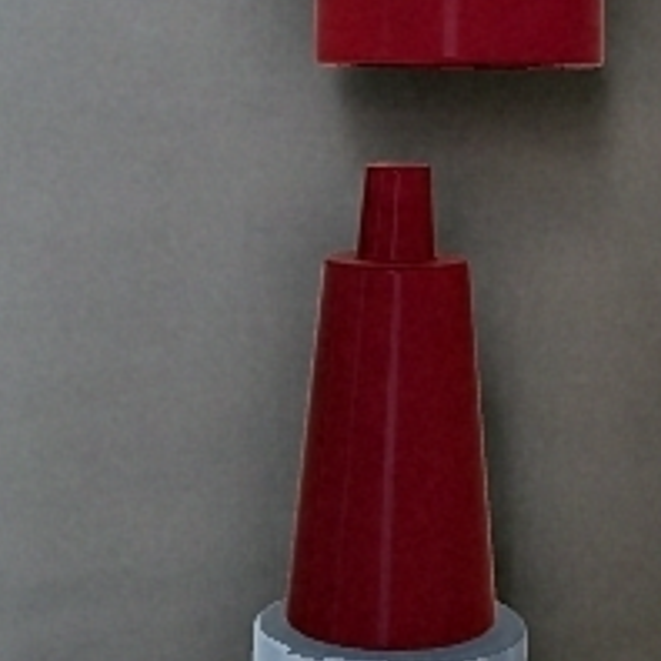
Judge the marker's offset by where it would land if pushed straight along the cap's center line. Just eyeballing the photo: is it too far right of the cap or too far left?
It's too far left.
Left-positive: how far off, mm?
3.3 mm
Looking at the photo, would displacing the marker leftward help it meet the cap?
No
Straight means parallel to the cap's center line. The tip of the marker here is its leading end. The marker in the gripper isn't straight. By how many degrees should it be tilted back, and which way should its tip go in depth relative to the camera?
3°, tip away from the camera
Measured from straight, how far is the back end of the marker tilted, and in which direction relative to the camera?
3°, away from the camera
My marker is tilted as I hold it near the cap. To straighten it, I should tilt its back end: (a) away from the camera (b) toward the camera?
b
